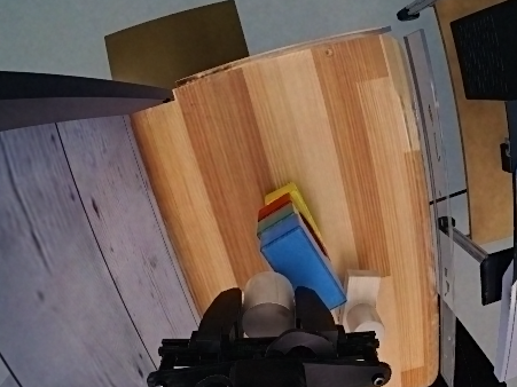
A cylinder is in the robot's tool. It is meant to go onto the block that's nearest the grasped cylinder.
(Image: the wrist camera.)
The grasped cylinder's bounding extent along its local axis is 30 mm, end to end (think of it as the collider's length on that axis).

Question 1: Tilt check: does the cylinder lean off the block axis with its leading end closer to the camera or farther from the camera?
Closer
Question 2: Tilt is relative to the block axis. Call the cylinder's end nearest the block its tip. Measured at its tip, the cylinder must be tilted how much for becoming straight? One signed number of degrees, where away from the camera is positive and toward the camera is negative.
+6°
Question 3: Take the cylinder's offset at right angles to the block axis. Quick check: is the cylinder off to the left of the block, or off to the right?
It's off to the left.
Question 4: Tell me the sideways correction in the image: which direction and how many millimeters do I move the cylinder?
Right, 22.6 mm
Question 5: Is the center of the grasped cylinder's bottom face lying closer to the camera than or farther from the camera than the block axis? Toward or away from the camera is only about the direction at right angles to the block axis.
Farther
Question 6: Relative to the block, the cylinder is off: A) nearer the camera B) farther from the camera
B
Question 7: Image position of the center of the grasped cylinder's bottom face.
(268, 291)
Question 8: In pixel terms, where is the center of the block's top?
(305, 277)
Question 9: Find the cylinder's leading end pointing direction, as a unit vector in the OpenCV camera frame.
[0.00, -0.48, 0.88]
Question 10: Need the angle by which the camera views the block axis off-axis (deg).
27°
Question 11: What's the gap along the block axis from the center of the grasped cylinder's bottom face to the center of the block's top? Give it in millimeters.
10.2 mm
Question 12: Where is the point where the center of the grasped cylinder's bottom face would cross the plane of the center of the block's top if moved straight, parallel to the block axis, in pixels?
(268, 283)
